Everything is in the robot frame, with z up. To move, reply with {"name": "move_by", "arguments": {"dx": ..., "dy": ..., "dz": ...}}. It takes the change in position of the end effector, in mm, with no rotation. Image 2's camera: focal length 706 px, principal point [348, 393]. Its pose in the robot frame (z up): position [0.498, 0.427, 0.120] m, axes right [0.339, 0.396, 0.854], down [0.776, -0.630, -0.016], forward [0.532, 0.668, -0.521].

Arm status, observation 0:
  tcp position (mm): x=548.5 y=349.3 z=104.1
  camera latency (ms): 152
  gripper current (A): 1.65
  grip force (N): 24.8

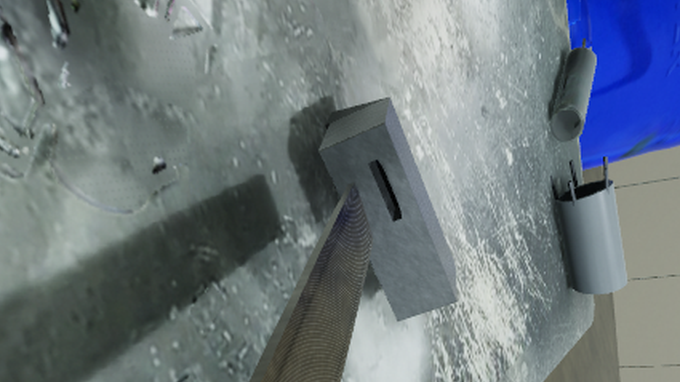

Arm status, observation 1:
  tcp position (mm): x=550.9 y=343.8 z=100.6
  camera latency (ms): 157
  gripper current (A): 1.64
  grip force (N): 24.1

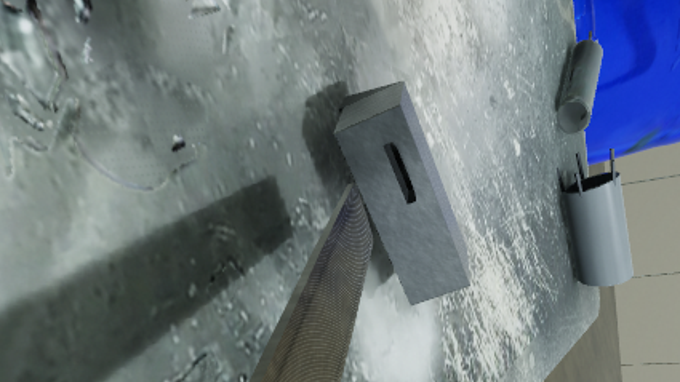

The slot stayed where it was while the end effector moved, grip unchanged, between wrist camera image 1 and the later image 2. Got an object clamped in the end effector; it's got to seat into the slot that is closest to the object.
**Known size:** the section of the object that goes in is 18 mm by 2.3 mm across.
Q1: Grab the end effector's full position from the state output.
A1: x=550.9 y=343.8 z=100.6
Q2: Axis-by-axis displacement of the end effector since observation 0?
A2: x=2.4 y=-5.5 z=-3.5
